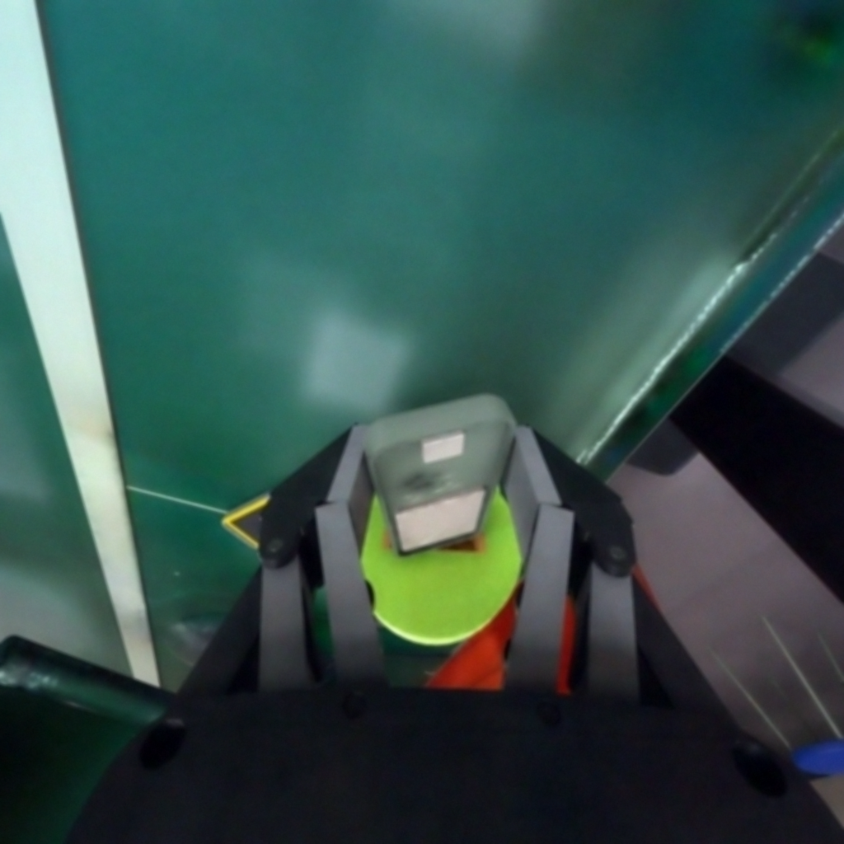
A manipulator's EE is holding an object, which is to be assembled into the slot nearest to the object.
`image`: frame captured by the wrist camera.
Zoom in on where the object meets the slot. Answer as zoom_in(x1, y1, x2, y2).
zoom_in(290, 370, 540, 620)
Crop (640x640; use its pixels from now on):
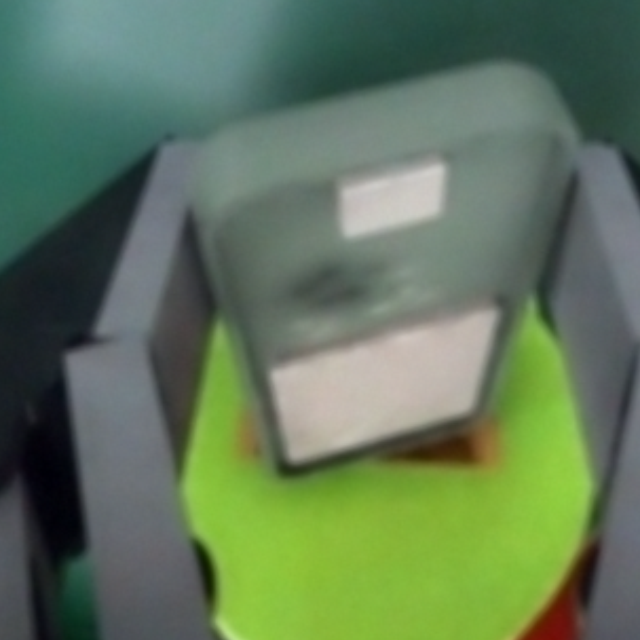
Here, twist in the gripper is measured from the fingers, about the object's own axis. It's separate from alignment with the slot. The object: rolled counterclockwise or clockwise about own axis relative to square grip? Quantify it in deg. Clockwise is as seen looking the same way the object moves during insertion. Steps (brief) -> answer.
Across its leading end, its midline runs from (284, 457) to (462, 405)
Square in the fingers, that would run from (281, 429) to (468, 433)
So it's rolled about 17° counterclockwise
=> Counterclockwise, 17°
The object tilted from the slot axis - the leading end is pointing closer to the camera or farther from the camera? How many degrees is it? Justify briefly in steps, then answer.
If it were straight, the object would be seen about 18° from end-on
It's seen about 18° from end-on
Its back end leans 18 - 18 = 0°
=> 0°
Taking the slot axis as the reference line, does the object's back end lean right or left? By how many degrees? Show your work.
Leading end at (374, 431)
50 mm back along its center line: (377, 337)
If it were straight, that would be at (378, 338)
The difference has a component of 0.9 px left
At about 5.64 px/mm, that's 0.9 / 5.64 = 0.2 mm
Its back end leans asin(0.2 / 50) = 0° that way
=> 0°
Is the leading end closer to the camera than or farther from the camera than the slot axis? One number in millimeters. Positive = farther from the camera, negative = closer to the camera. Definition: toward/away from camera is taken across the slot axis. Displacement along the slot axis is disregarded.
-1.6
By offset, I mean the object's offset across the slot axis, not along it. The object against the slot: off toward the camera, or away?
toward the camera
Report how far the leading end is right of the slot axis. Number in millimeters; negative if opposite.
1.1
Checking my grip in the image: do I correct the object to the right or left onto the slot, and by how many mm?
Left, 1.1 mm
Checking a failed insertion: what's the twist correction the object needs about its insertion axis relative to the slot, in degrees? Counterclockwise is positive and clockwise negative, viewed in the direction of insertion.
-18°
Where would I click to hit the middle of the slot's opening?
(369, 430)
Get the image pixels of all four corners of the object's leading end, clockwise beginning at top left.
(278, 432), (453, 382), (471, 429), (290, 483)
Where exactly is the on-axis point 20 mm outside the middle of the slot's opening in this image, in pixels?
(370, 399)
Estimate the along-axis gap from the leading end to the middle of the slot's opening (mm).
4.6 mm
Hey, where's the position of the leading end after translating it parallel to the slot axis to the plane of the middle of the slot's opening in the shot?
(374, 438)
